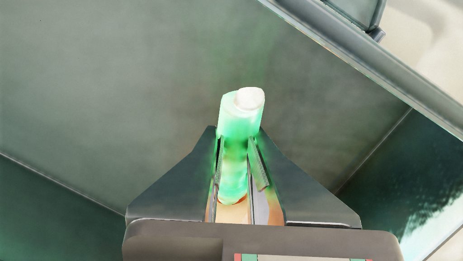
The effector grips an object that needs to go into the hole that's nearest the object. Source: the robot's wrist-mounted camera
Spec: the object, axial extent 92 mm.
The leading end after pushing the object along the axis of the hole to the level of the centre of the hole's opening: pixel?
(229, 196)
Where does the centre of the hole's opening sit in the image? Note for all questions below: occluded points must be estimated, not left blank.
(230, 190)
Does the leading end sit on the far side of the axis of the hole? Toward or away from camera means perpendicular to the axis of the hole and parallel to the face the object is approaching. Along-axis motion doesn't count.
no
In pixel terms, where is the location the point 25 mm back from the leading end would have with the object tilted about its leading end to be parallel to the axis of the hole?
(232, 162)
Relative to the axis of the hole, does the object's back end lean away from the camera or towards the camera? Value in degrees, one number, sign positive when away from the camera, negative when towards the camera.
-16
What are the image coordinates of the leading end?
(229, 195)
